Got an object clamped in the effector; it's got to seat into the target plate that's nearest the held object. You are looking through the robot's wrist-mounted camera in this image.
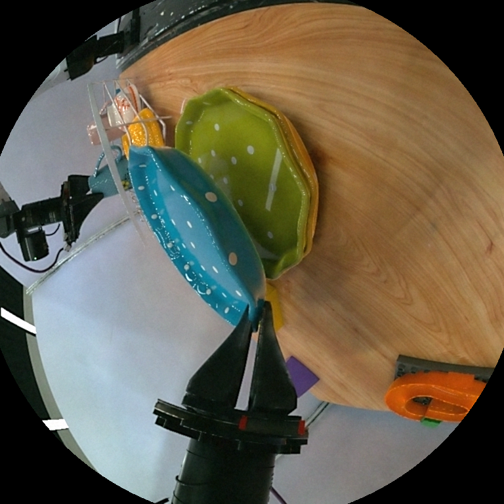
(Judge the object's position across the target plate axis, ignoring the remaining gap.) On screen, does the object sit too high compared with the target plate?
No
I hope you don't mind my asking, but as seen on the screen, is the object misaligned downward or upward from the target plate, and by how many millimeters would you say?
Downward, 25.4 mm
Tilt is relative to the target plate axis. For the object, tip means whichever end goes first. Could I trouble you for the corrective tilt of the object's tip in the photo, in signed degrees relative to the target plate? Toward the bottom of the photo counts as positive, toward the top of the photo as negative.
+4°
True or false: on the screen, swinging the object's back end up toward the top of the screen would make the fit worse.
False
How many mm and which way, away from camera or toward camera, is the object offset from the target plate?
10.9 mm away from the camera.
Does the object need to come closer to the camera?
Yes.
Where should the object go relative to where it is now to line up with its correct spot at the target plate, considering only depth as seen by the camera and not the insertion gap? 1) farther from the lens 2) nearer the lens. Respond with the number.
2
